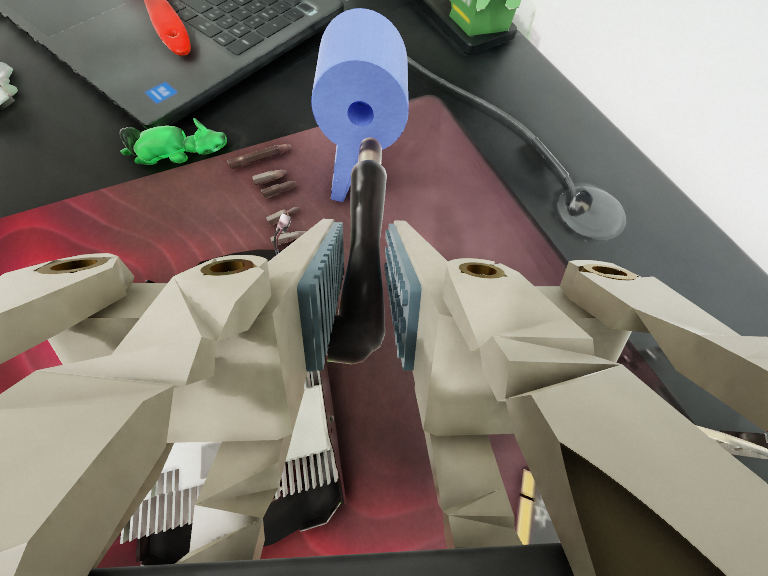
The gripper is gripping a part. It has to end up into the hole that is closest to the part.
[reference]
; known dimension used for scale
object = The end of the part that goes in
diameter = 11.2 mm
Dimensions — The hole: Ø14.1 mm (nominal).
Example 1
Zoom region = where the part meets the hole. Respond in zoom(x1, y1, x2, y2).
zoom(300, 90, 460, 250)
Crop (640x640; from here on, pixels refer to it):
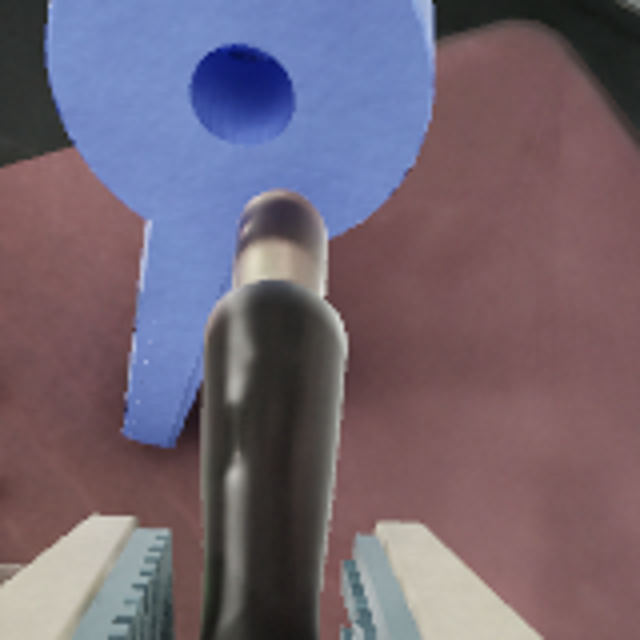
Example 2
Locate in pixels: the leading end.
x=282, y=225
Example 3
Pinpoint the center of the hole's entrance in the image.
x=242, y=97
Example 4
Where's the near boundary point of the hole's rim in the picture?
x=244, y=44
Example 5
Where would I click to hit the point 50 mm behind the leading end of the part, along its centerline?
x=262, y=512
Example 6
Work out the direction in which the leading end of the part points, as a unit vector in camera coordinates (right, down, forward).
[0.01, -0.86, 0.52]
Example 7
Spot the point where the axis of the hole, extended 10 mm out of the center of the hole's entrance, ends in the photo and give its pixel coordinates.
x=239, y=151
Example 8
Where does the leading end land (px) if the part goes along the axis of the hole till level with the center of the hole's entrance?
x=288, y=89
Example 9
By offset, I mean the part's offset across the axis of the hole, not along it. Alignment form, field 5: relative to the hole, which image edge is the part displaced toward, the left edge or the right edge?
Right edge
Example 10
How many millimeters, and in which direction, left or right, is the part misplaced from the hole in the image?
6.0 mm, right
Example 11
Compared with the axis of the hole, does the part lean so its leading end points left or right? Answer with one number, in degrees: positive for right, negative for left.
+1
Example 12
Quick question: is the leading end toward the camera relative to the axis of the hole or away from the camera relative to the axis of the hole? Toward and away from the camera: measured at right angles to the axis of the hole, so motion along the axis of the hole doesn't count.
toward
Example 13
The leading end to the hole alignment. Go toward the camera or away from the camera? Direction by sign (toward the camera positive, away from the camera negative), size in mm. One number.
-2.0
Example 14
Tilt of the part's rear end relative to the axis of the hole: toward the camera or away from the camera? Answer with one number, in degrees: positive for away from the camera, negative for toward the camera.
-10
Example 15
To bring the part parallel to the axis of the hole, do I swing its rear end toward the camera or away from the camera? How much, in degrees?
away, 10°
